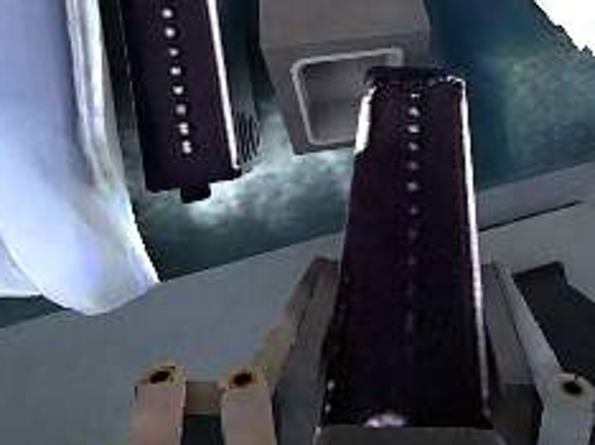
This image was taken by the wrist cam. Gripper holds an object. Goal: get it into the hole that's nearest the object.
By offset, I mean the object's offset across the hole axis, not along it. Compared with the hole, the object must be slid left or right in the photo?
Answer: Left
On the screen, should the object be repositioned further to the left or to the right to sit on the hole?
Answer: It should be repositioned further to the left.
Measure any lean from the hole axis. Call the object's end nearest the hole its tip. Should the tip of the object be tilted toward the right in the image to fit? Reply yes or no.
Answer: no
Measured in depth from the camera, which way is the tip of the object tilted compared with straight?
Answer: Away from the camera
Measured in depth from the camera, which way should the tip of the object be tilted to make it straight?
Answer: Toward the camera
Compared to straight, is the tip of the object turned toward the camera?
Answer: No
